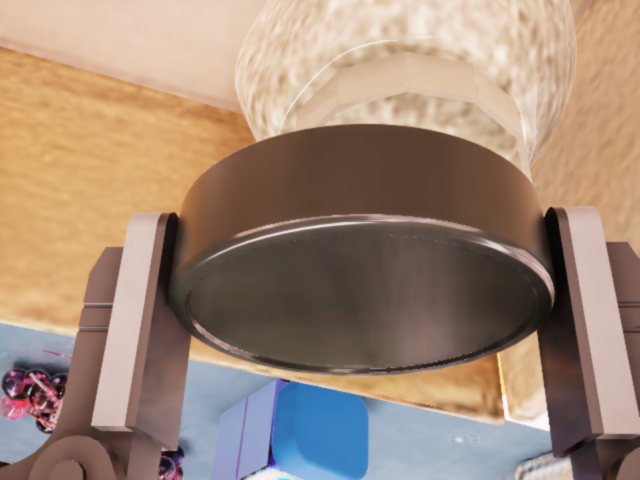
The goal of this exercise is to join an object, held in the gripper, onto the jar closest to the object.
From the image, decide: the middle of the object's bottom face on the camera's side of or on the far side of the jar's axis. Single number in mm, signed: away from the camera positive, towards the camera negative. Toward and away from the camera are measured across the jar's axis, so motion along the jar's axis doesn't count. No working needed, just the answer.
-20
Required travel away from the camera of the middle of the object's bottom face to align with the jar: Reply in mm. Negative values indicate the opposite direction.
20
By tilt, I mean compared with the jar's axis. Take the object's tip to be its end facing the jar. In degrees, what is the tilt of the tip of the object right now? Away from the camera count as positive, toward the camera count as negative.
-13°
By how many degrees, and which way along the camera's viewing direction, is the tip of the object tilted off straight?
13° toward the camera
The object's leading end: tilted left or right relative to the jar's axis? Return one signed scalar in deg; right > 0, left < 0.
-1
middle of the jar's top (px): [406, 189]
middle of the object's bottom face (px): [358, 236]
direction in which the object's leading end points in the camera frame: [0.02, -0.87, 0.49]
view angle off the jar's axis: 43°
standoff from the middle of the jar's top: 33 mm
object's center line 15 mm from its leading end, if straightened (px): [357, 301]
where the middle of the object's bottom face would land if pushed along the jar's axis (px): [359, 126]
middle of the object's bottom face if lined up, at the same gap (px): [412, 298]
